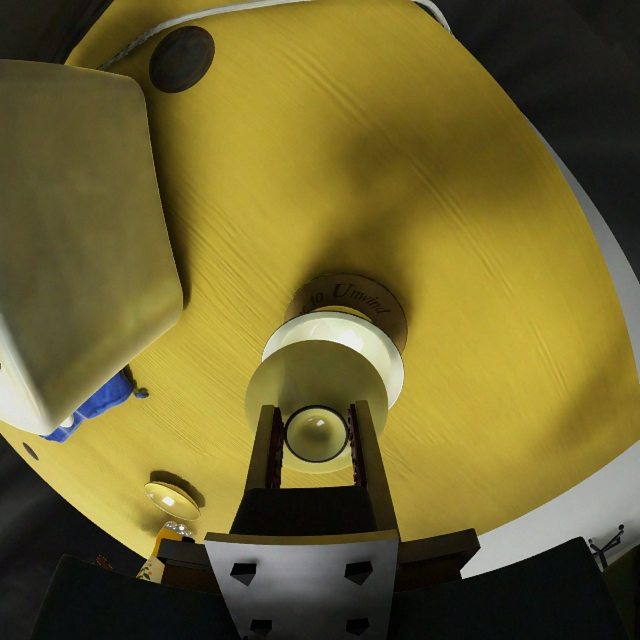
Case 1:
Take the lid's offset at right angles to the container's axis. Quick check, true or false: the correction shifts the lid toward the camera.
False
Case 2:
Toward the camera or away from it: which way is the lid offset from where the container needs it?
Toward
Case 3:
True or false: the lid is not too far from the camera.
True
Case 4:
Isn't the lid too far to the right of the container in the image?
No
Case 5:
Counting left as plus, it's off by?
4 mm
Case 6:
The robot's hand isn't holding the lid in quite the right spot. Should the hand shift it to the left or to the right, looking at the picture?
It should shift it to the right.
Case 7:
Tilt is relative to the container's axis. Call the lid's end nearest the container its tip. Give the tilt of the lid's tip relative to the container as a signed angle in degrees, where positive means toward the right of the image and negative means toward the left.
-5°
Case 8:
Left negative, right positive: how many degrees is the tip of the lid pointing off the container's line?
-5°
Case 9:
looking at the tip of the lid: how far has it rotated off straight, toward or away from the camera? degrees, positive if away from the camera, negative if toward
+23°
